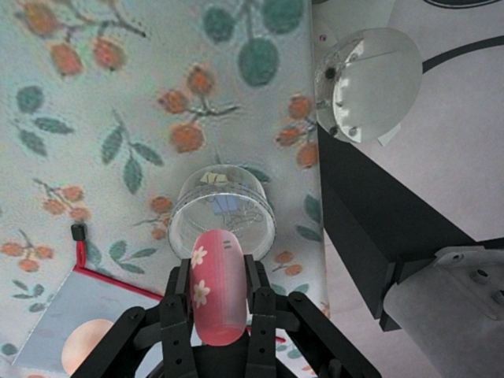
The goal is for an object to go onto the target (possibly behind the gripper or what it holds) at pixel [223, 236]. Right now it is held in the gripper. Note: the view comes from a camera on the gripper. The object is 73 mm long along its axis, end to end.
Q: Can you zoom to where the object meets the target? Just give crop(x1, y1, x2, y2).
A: crop(70, 118, 330, 378)
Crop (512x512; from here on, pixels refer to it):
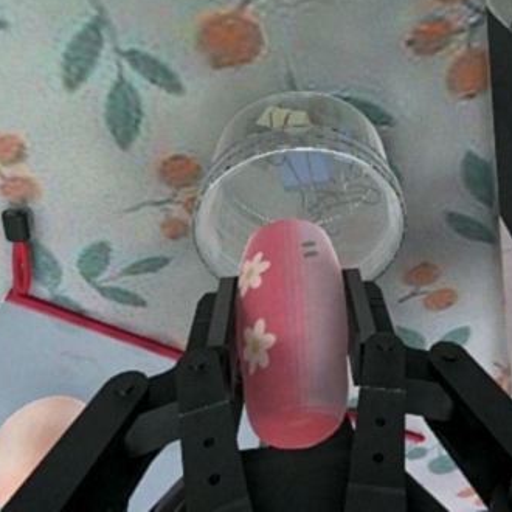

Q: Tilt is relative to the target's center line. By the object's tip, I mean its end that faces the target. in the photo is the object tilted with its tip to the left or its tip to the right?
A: left

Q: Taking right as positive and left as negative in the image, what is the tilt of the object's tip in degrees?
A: -4°

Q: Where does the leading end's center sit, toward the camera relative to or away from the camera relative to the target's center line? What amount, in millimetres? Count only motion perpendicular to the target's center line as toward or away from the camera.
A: Toward, 6 mm

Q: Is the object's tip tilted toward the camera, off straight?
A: Yes.

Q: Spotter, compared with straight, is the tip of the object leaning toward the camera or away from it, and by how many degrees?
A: Toward the camera, 11°
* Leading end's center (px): (288, 244)
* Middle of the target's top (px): (301, 233)
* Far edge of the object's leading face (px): (287, 268)
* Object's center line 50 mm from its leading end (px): (295, 366)
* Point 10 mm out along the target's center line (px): (302, 249)
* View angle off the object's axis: 54°
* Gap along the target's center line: 13 mm
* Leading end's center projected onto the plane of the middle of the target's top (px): (288, 223)
